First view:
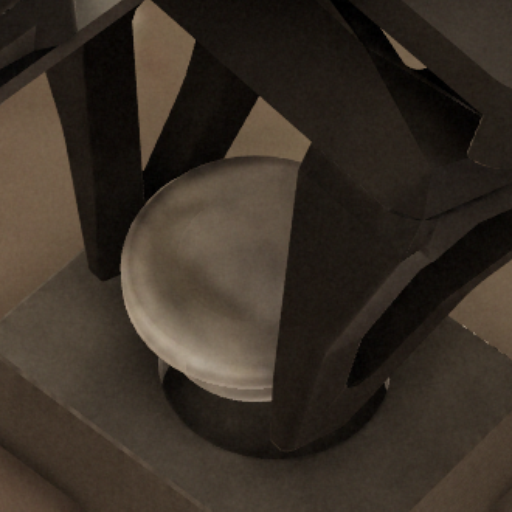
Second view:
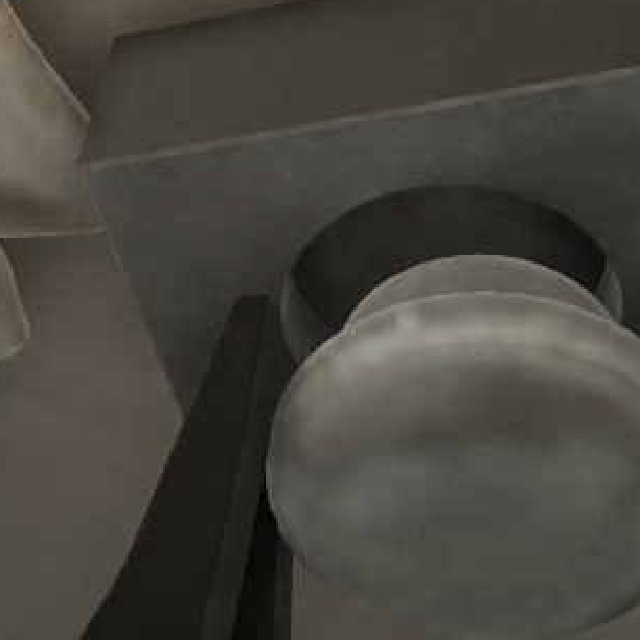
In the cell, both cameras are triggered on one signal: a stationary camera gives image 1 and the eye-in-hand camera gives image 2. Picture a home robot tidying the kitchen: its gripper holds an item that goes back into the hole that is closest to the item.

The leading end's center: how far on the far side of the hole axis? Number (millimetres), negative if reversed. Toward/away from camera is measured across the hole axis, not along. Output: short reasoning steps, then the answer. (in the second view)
The second view: leading end at (479, 370), hole at (449, 317)
The first view: leading end at (257, 321), hole at (275, 363)
Let g be the gap along the axis, d the offset away from the second view's camera, and s the offset to the right in the second view
s ≈ 2.8 mm
In the second view it looks 5.5 mm out along the axis: 0.69 g + 0.72 d - 0.01 s = 5.5
In the first view it looks -3.0 mm across the axis (right is positive): 0.74 d - 0.68 s = -3.0
Solving: g = 9.6 mm, d = -1.5 mm
Answer: -1.5
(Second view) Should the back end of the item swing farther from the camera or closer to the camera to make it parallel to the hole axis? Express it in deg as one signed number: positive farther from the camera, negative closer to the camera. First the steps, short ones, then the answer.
Leading end at (479, 370)
10 mm back along its center line: (483, 440)
If it were straight, that would be at (485, 445)
The difference has a component of 5.0 px closer to the camera
At about 7.06 px/mm, that's 5.0 / 7.06 = 0.7 mm
Its back end leans asin(0.7 / 10) = 4° that way, so its leading end points farther from the camera
Answer: 4
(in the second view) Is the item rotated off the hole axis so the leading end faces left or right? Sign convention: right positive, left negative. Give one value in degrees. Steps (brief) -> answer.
Leading end at (479, 370)
10 mm back along its center line: (483, 440)
If it were straight, that would be at (485, 445)
The difference has a component of 1.8 px left
At about 10.31 px/mm, that's 1.8 / 10.31 = 0.2 mm
Its back end leans asin(0.2 / 10) = 1° that way, so its leading end points right
Answer: 1
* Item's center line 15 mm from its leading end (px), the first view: (255, 269)
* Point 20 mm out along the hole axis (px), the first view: (277, 288)
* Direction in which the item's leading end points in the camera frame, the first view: [-0.02, 0.59, 0.81]
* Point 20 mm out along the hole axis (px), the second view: (458, 459)
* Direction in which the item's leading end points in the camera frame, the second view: [0.10, -0.48, 0.87]
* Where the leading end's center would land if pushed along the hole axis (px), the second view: (474, 306)
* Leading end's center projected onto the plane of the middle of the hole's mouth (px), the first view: (256, 357)
